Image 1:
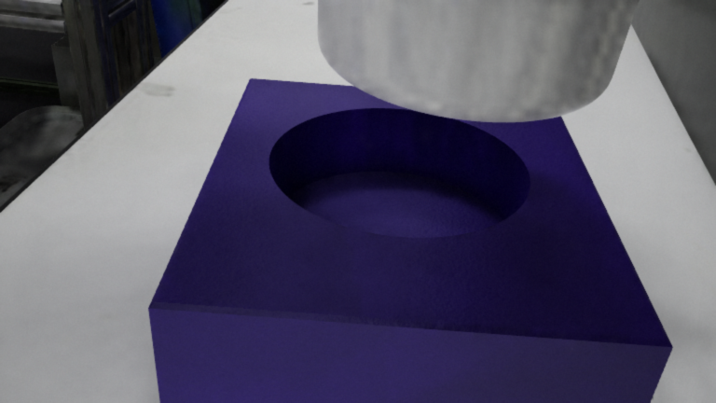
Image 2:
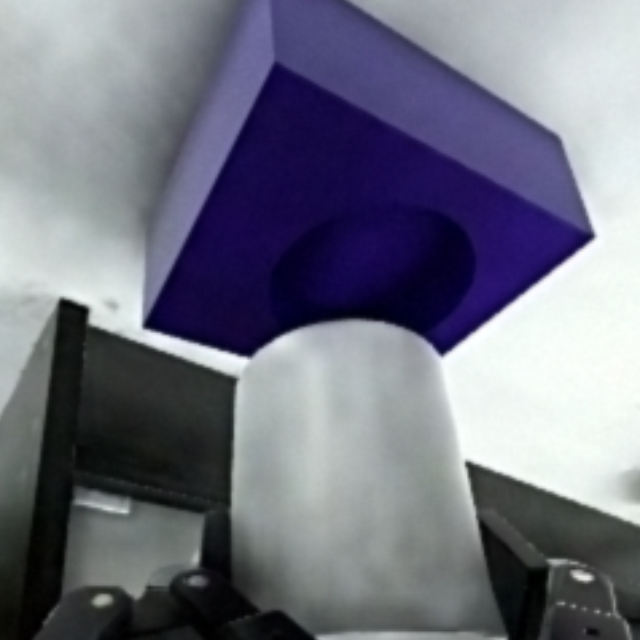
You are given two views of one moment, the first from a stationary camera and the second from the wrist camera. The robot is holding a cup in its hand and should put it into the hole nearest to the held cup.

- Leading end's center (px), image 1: [459, 66]
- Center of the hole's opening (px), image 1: [399, 162]
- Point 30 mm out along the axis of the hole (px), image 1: [411, 49]
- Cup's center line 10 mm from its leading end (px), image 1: [467, 22]
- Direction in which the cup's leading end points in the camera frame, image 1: [-0.09, 0.84, 0.54]
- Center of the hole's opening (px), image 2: [369, 290]
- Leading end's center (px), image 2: [337, 379]
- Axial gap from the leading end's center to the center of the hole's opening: 30.0 mm
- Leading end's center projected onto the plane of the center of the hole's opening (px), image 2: [329, 302]
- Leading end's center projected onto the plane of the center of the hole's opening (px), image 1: [442, 183]

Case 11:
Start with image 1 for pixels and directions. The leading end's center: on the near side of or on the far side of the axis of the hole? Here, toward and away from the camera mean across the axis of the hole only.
Near side

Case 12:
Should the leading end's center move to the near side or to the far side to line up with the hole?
Far side

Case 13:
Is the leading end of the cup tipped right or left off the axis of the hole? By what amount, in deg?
Left, 1°

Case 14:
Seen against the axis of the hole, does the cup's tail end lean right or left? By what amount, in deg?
Right, 1°

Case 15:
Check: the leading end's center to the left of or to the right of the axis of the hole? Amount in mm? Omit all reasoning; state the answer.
Right, 11.1 mm

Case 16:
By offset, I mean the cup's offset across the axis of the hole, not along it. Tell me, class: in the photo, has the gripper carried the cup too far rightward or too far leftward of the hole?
It has carried it too far rightward.

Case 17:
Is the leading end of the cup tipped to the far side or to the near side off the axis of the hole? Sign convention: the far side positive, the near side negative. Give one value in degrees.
0
